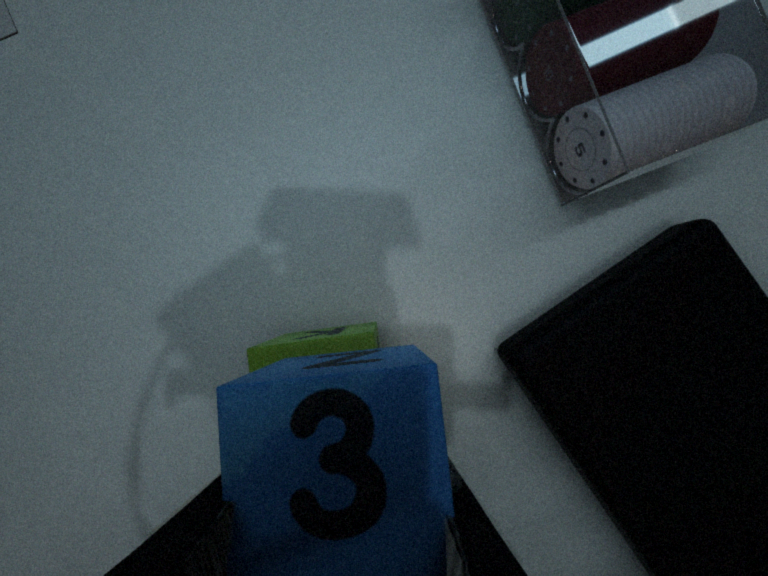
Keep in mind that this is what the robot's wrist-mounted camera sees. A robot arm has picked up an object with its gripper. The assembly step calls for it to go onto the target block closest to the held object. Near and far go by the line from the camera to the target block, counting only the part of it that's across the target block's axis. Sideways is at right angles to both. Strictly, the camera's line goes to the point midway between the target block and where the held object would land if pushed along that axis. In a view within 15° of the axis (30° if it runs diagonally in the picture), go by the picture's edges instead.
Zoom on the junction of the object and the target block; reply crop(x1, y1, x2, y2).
crop(220, 246, 550, 576)
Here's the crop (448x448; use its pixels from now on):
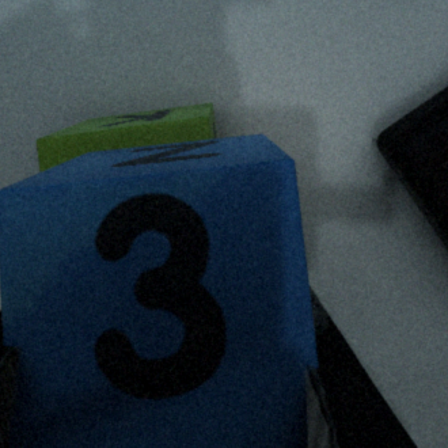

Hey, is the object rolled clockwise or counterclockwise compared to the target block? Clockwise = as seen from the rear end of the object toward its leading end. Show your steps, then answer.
Across its leading end, its midline runs from (94, 244) to (274, 224)
Matched to the target block, that would run from (94, 247) to (273, 222)
So it's rolled about 2° clockwise
So: clockwise

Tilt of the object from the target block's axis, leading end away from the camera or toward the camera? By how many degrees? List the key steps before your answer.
If it were straight, the object would be seen about 21° from end-on
It's seen about 17° from end-on
Its rear end leans 21 - 17 = 4° toward the camera, so its leading end points away from the camera
So: away, 4°

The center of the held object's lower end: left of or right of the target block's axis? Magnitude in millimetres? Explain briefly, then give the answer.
Leading end at (184, 234), target block at (132, 213)
Gap along the axis ≈ 6.2 mm
Pushed straight on, it lands at (186, 226)
Its miss has a component of 54.6 px right
Scale that way ≈ 3.5 px/mm
Offset = 54.6 / 3.5 = 15.6 mm
So: right, 15.6 mm

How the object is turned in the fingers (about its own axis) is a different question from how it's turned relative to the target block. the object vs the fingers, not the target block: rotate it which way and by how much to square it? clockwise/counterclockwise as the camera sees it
clockwise, 9°

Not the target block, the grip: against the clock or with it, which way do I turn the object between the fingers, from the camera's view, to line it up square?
with

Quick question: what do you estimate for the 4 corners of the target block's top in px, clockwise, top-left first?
(34, 138), (209, 115), (232, 288), (55, 312)

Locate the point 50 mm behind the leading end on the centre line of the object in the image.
(159, 333)

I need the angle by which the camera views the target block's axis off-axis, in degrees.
21°

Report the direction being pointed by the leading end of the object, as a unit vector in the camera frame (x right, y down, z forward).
[-0.01, 0.09, 1.00]

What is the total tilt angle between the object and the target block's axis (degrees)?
4°
